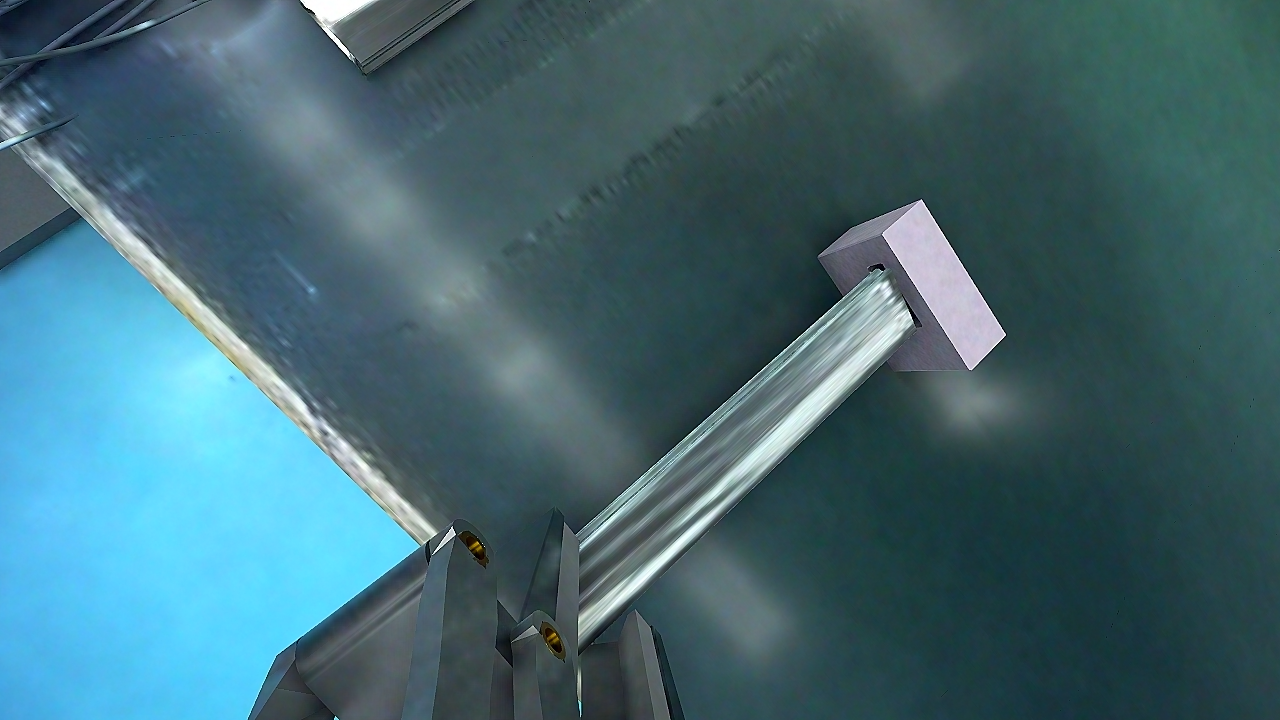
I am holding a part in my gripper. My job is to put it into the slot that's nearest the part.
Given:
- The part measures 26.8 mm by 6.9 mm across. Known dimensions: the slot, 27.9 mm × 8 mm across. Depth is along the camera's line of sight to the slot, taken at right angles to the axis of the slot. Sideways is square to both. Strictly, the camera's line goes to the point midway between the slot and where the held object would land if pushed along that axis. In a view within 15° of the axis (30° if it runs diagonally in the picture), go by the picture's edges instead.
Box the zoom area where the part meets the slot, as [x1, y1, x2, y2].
[730, 210, 1020, 500]
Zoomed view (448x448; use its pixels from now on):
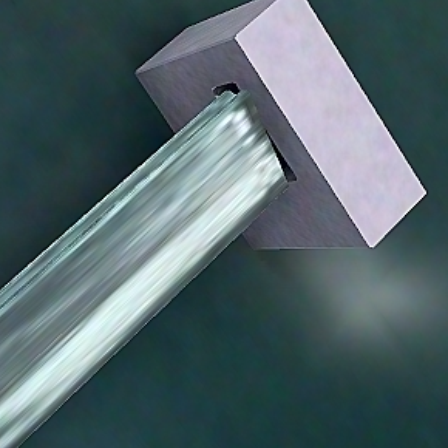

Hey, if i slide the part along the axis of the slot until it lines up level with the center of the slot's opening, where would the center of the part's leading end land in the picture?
[265, 131]

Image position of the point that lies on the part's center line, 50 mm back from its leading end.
[108, 277]

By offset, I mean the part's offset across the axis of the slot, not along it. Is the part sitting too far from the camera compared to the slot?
No

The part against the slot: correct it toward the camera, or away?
away

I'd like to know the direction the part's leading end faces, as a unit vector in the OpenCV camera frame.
[0.75, -0.61, 0.25]

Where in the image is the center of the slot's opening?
[254, 134]

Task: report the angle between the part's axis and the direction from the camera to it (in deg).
52°

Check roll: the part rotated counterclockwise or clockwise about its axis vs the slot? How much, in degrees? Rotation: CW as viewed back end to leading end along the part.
Clockwise, 12°

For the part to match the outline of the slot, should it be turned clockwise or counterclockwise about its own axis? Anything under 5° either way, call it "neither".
Counterclockwise

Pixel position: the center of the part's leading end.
[256, 139]

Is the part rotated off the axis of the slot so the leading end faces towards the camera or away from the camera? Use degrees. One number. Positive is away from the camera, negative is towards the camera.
+1
